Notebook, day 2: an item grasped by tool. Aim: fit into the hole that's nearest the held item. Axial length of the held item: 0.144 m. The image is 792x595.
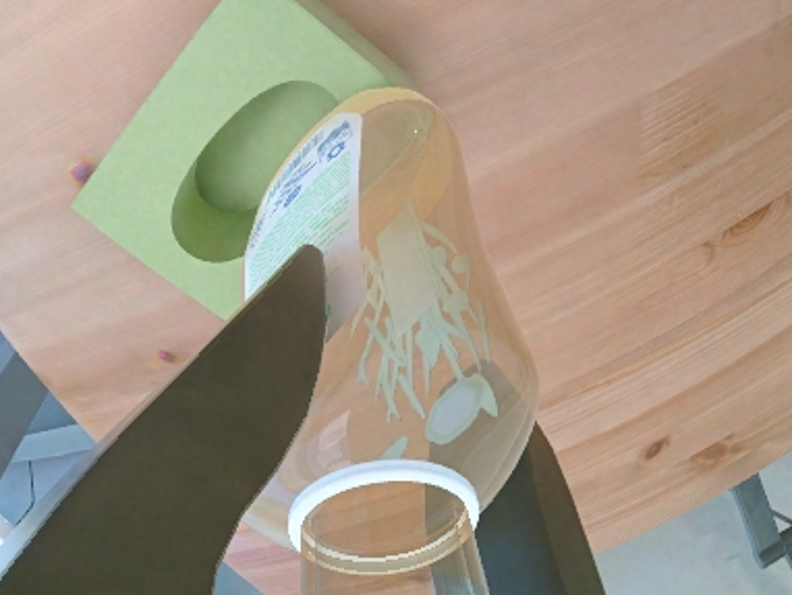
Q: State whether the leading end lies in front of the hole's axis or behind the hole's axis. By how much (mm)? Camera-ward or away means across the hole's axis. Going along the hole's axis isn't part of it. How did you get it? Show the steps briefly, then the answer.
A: Leading end at [341, 178], hole at [253, 178]
Gap along the axis ≈ 5.4 mm
Pushed straight in, it lands at [341, 171]
Its miss has a component of 19.4 px toward the viewer
Scale that way ≈ 2.78 px/mm
Offset = 19.4 / 2.78 = 7.0 mm
Answer: In front, 7.0 mm

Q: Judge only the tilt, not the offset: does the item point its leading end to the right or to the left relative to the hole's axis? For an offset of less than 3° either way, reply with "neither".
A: neither

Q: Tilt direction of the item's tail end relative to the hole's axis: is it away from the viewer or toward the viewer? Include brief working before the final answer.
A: If it were straight, the item would be seen about 24° from end-on
It's seen about 21° from end-on
Its tail end leans 24 - 21 = 3° toward the viewer, so its leading end points away from the viewer
Answer: Toward

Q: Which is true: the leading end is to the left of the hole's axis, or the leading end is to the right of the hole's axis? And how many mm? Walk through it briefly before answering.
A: Leading end at [341, 178], hole at [253, 178]
Gap along the axis ≈ 5.4 mm
Pushed straight in, it lands at [341, 171]
Its miss has a component of 86.2 px to the right
Scale that way ≈ 3.04 px/mm
Offset = 86.2 / 3.04 = 28.4 mm
Answer: Right, 28.4 mm
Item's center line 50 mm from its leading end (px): [352, 252]
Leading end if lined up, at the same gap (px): [251, 185]
